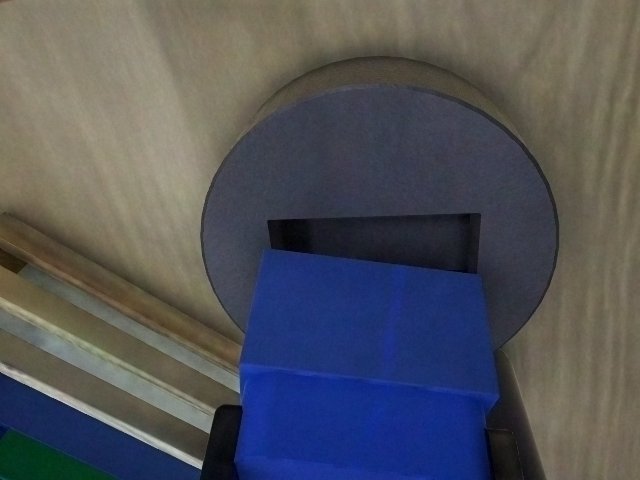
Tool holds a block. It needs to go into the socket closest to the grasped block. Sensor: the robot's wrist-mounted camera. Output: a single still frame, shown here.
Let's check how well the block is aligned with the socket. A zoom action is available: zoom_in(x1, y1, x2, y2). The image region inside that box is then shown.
zoom_in(170, 90, 560, 480)
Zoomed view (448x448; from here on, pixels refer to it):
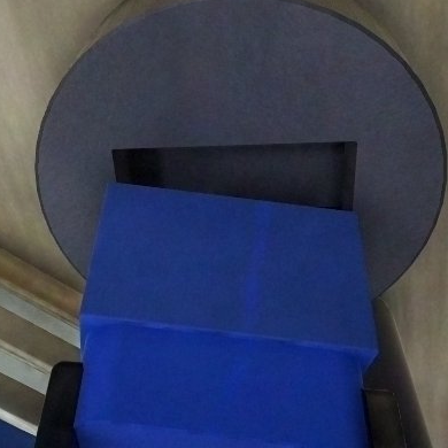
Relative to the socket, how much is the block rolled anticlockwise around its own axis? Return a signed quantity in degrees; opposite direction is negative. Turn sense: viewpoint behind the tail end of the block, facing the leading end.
-11
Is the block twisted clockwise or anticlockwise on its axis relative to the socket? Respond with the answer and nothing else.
clockwise
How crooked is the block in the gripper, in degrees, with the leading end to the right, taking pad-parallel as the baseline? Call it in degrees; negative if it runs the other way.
0
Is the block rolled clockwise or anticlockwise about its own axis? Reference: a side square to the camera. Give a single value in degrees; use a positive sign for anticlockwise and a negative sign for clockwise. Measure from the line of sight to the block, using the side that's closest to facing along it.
-7
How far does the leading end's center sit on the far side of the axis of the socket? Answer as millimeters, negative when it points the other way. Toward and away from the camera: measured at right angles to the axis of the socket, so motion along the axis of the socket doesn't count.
5.8
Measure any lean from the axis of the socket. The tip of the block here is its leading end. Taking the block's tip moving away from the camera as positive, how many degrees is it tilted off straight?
-15°
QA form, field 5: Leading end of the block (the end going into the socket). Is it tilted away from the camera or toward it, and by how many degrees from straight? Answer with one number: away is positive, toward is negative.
-15°
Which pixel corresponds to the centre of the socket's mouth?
[233, 197]
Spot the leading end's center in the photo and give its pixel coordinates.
[223, 235]
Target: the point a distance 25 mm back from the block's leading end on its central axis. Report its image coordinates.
[220, 317]
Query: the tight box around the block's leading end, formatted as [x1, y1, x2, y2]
[106, 181, 357, 281]
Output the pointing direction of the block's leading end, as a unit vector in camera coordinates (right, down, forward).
[0.08, -0.71, 0.70]
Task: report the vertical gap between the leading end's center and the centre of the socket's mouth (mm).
9.7
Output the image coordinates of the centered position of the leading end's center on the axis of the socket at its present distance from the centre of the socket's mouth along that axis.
[233, 217]
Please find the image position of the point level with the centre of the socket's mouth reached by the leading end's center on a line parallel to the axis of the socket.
[224, 214]
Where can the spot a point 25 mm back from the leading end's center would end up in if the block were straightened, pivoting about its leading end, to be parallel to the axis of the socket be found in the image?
[220, 300]
